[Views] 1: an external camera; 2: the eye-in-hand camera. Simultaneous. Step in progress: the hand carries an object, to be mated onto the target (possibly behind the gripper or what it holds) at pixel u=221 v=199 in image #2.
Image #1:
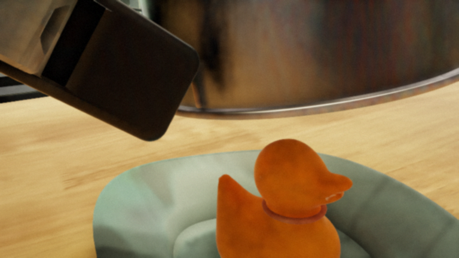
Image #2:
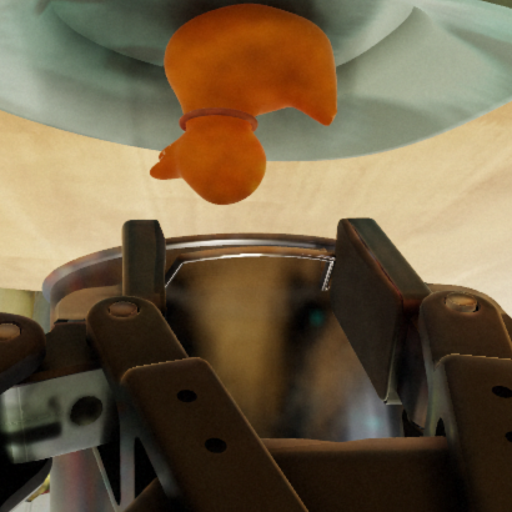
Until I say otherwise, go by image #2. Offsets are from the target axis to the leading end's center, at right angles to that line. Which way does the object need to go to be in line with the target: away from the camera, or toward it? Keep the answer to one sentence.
It needs to go toward the camera.
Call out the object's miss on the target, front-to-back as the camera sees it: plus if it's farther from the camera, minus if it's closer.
+6.2 mm
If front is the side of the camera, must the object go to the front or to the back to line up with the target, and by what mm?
To the front, 6.2 mm.
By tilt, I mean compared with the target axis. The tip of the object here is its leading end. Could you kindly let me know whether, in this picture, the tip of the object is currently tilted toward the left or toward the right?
The tip is tilted toward the left.
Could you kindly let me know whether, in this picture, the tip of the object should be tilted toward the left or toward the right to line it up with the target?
The tip should be tilted toward the right.
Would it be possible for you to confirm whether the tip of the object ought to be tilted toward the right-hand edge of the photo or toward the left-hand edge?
It ought to be tilted toward the right-hand edge.
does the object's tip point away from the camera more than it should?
yes
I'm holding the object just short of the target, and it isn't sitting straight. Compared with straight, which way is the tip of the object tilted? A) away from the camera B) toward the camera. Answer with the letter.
A
